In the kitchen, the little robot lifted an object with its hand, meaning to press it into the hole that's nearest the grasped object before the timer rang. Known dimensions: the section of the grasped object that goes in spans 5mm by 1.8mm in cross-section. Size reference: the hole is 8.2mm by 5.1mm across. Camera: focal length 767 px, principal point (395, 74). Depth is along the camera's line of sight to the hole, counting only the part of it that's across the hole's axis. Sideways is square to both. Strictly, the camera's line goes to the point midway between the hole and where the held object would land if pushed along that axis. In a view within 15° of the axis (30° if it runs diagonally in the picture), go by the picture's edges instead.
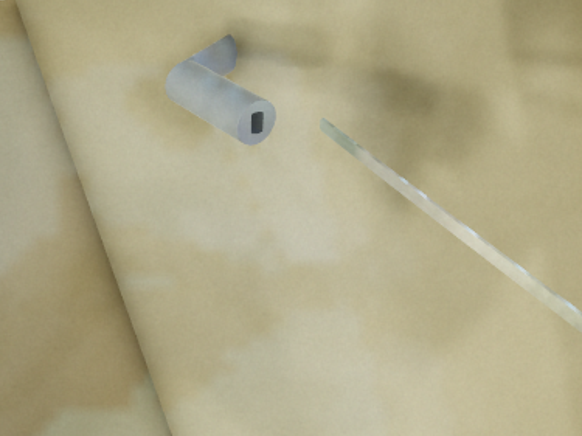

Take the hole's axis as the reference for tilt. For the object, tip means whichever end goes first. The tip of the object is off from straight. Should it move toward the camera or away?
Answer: toward
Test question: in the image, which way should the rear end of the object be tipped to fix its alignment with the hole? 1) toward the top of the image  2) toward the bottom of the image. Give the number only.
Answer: 1
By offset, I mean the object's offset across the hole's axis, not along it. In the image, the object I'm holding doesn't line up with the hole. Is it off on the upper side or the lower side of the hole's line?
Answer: upper
